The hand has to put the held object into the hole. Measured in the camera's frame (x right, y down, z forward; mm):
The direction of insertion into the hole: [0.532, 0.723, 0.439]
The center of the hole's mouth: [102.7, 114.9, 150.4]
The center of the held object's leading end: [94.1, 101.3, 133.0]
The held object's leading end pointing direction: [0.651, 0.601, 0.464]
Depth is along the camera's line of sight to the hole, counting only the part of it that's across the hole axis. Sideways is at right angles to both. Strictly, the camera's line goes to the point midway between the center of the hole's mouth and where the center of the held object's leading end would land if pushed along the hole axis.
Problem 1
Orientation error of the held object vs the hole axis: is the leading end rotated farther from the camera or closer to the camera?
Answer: Farther
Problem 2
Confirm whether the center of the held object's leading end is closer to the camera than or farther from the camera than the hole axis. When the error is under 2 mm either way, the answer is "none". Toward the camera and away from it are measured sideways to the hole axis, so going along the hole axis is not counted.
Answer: Closer
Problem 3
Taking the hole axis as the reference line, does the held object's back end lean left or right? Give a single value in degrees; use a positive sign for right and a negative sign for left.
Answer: -8.9
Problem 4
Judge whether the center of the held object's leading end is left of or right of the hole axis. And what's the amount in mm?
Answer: Right, 3.1 mm
